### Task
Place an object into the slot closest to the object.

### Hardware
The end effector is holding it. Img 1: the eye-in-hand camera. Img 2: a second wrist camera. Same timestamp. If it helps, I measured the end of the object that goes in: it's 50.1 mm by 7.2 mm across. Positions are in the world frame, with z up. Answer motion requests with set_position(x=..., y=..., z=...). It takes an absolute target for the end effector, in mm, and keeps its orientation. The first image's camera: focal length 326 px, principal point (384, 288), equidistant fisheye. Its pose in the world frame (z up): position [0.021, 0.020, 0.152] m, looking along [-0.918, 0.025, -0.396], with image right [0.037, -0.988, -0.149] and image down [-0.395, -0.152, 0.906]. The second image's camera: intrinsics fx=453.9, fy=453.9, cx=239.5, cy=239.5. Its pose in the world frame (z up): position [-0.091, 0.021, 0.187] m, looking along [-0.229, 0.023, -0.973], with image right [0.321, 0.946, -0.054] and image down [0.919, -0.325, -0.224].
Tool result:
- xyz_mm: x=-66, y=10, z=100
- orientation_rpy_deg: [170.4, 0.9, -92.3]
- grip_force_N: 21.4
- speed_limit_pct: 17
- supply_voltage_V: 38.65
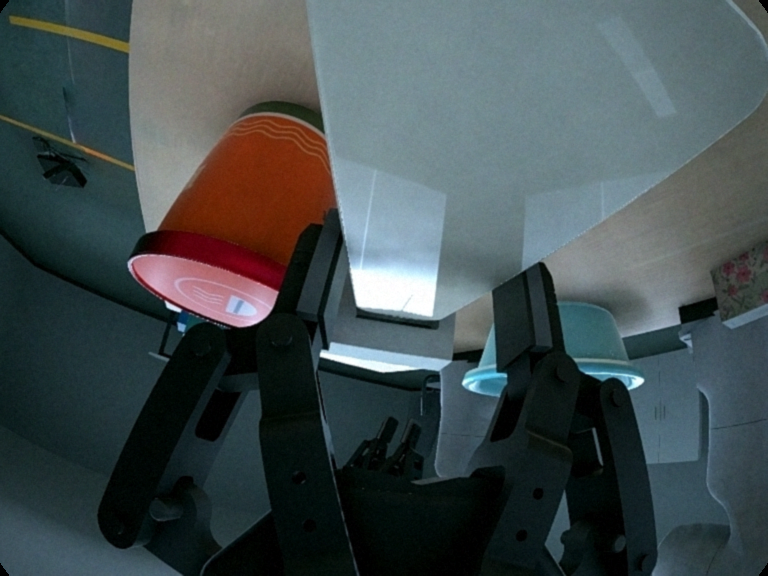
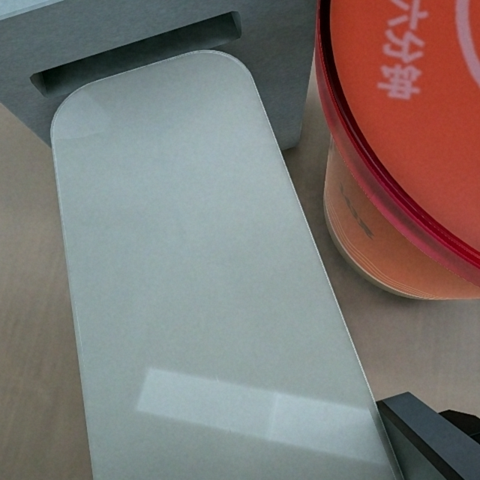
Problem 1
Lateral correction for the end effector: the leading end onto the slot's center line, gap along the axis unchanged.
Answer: set_position(x=-66, y=10, z=102)
